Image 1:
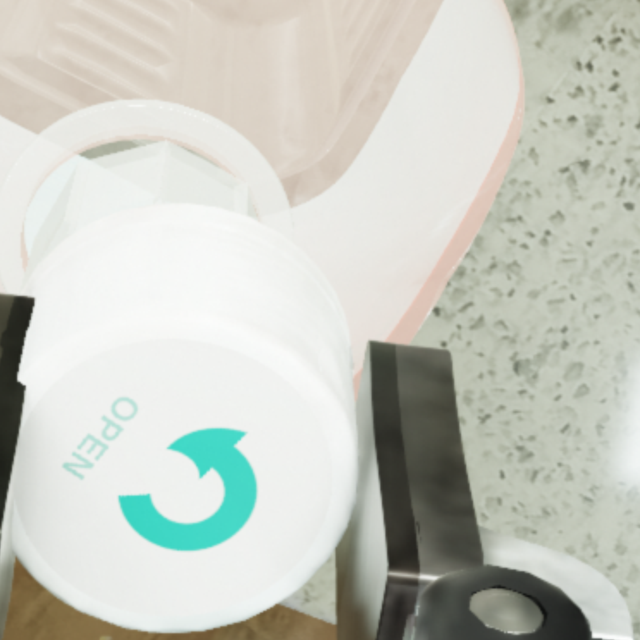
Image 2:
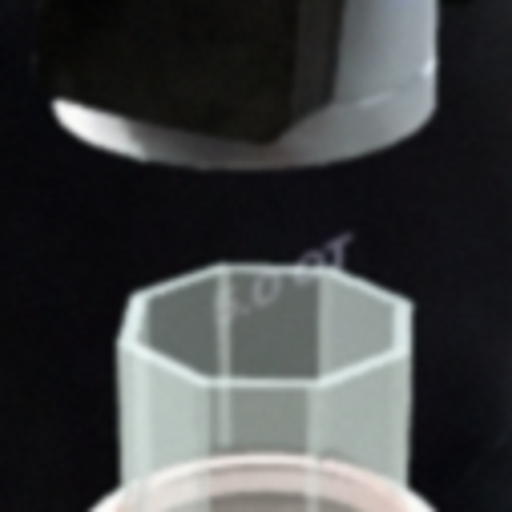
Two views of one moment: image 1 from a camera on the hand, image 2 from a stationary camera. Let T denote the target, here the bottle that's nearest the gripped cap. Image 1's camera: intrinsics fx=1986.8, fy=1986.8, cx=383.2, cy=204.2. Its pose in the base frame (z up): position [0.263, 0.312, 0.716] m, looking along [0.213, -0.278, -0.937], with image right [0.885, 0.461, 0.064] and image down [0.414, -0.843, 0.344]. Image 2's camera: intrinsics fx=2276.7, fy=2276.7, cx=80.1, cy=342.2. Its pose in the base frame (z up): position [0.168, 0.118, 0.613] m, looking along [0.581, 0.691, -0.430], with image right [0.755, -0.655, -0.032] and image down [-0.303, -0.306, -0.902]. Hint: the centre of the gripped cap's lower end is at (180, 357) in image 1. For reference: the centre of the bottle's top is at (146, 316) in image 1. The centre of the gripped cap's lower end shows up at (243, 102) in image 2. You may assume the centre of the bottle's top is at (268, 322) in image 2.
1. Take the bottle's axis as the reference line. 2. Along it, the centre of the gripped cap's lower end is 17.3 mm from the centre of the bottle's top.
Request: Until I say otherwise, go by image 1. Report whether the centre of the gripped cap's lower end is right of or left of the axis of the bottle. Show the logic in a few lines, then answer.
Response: Leading end at (180, 357), bottle at (146, 316)
Gap along the axis ≈ 17.3 mm
Pushed straight on, it lands at (186, 283)
Its miss has a component of 36.3 px right
Scale that way ≈ 10.15 px/mm
Offset = 36.3 / 10.15 = 3.6 mm
So: right

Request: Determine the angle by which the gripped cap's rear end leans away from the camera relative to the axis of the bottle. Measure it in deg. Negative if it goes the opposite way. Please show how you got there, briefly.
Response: Leading end at (180, 357)
20 mm back along its center line: (172, 462)
If it were straight, that would be at (172, 459)
The difference has a component of 2.9 px farther from the camera
At about 11.02 px/mm, that's 2.9 / 11.02 = 0.3 mm
Its rear end leans asin(0.3 / 20) = 1° that way, so its leading end points closer to the camera
So: 1

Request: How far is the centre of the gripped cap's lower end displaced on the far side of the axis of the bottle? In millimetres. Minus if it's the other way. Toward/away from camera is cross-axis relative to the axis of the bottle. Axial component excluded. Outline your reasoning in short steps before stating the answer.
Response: Image 1: leading end at (180, 357), bottle at (146, 316)
Image 2: leading end at (243, 102), bottle at (268, 322)
Let g be the gap along the axis, d the offset away from image 1's camera, and s the offset to the right in image 1
s ≈ 3.6 mm
In image 1 it looks 3.3 mm out along the axis: 0.4 g + 0.92 d - 0.02 s = 3.3
In image 2 it looks 17.8 mm out along the axis: 0.91 g - 0.18 d + 0.38 s = 17.8
Solving: g = 17.3 mm, d = -3.9 mm
So: -3.9
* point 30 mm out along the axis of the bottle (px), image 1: (129, 456)
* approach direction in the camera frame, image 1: [-0.06, -0.34, 0.94]
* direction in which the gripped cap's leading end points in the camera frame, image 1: [-0.06, -0.36, 0.93]
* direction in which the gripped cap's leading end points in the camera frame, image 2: [0.02, 0.90, 0.44]
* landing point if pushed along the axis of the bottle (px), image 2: (243, 297)

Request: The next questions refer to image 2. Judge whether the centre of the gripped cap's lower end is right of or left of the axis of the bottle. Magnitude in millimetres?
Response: 2.0 mm left

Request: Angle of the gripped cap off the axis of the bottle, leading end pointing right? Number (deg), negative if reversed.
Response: -1

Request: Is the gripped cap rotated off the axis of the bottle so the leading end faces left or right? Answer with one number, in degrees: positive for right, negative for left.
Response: -1
